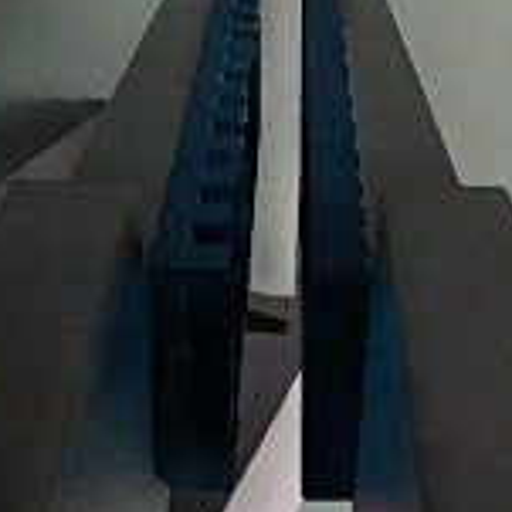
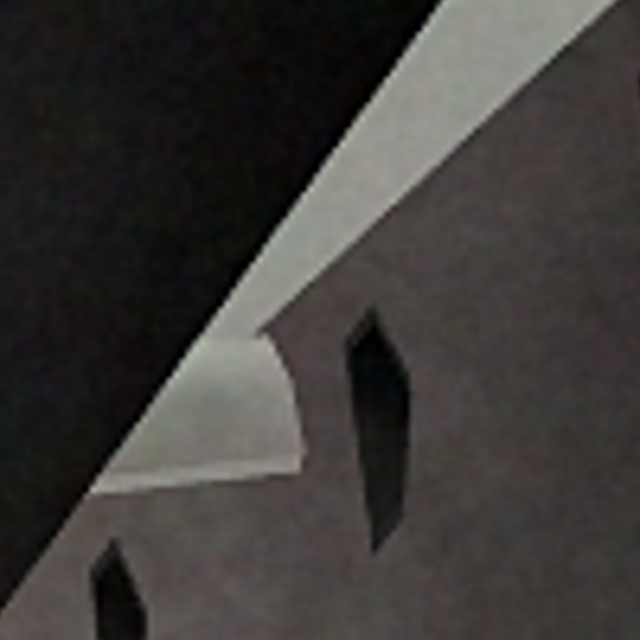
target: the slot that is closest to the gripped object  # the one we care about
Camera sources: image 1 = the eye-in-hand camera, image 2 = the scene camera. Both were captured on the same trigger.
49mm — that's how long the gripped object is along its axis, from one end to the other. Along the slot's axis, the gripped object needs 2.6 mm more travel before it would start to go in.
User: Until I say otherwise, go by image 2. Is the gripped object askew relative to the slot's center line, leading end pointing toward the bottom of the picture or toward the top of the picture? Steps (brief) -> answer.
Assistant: Leading end at (287, 398)
10 mm back along its center line: (37, 430)
If it were straight, that would be at (41, 363)
The difference has a component of 66.9 px toward the bottom of the picture
At about 28.4 px/mm, that's 66.9 / 28.4 = 2.4 mm
Its back end leans asin(2.4 / 10) = 14° that way, so its leading end points toward the top of the picture
Final answer: Up
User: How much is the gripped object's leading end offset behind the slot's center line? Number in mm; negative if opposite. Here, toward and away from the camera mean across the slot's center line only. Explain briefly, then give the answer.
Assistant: Image 2: leading end at (287, 398), slot at (384, 419)
Image 1: leading end at (270, 293), slot at (246, 319)
Let g be the gap along the axis, d the offset away from image 2's camera, and s the offset downward in image 2
s ≈ -0.2 mm
In image 2 it looks 3.6 mm out along the axis: 0.86 g + 0.5 d = 3.6
In image 1 it looks 2.0 mm across the axis (right is positive): 0.71 d - 0.71 s = 2.0
Solving: g = 2.7 mm, d = 2.6 mm
Final answer: 2.6
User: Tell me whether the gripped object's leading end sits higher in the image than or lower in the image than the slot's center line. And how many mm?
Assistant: Higher, 0.2 mm
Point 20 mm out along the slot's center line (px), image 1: (275, 142)
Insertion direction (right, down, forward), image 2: [0.85, 0.12, 0.52]
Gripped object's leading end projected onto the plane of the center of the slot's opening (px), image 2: (349, 407)
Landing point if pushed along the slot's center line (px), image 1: (267, 313)
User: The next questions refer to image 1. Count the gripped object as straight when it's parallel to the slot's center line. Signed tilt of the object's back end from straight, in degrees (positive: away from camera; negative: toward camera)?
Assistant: +10°
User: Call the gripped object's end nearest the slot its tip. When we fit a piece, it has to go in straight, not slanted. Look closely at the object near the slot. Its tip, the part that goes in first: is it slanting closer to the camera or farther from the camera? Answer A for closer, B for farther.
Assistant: A
